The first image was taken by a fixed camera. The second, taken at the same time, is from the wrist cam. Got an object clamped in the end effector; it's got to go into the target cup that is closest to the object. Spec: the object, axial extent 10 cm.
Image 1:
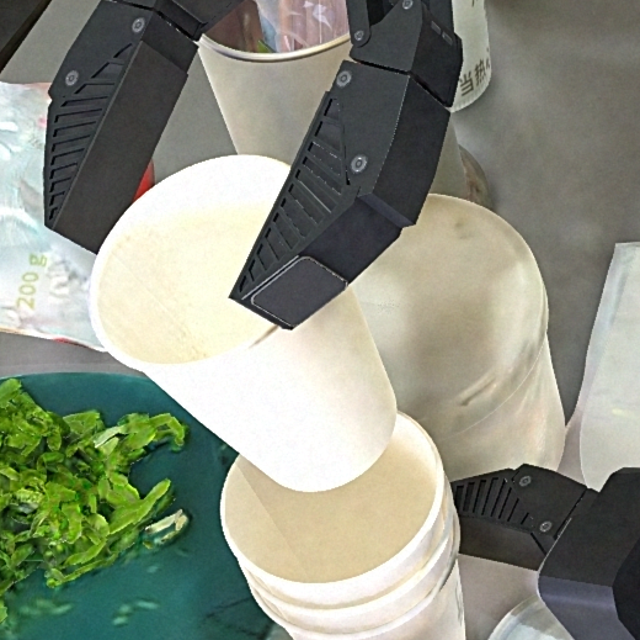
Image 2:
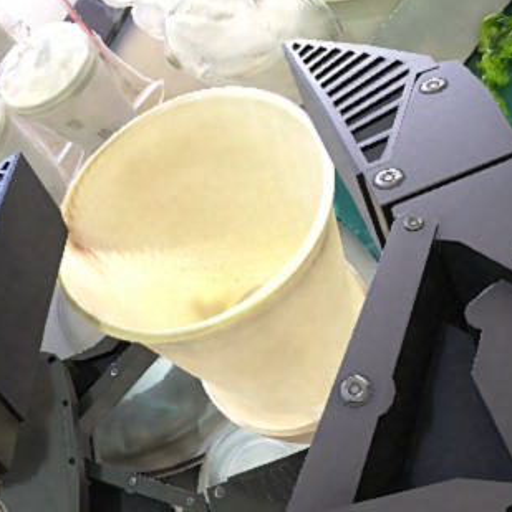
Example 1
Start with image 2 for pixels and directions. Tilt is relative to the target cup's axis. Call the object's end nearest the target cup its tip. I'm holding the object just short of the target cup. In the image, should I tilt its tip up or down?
Up
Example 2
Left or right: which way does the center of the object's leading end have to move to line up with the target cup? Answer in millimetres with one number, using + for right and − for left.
-9.4
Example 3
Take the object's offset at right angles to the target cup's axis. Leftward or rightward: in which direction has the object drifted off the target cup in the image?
Rightward
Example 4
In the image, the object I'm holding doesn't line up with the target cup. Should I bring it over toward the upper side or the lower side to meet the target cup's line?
upper
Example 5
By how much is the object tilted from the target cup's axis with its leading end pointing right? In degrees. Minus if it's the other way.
-2
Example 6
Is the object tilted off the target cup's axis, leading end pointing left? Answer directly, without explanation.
yes
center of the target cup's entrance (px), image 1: x=330, y=490
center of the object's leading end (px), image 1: x=326, y=425
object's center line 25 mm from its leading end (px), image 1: x=298, y=387
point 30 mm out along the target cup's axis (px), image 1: x=308, y=440
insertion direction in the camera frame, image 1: [0.27, 0.59, 0.76]
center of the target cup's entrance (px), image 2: x=280, y=328
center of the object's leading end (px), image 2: x=288, y=342
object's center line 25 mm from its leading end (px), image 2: x=269, y=313
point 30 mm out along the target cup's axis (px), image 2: x=255, y=308
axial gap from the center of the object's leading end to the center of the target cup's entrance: 18.8 mm
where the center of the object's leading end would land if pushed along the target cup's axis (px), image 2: x=302, y=353
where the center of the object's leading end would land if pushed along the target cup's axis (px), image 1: x=339, y=456
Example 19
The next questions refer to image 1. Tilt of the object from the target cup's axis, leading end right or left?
right
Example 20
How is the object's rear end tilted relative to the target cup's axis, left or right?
left
